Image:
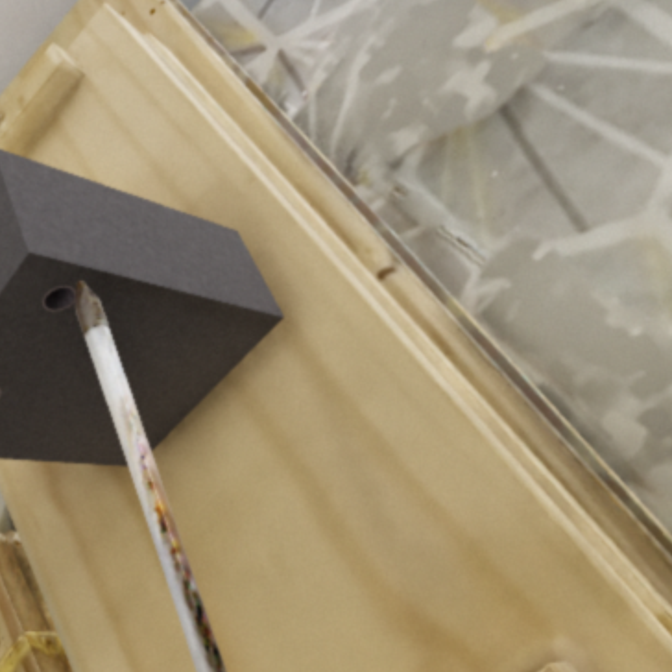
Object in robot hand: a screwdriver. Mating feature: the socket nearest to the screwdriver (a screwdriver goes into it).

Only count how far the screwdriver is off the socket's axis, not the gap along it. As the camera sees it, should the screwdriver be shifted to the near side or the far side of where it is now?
the far side
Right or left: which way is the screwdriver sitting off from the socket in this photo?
right
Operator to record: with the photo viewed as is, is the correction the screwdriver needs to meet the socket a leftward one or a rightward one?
Leftward
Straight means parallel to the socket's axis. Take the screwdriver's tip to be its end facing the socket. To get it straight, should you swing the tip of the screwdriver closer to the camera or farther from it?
farther
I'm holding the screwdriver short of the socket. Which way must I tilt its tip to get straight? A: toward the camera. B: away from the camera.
B
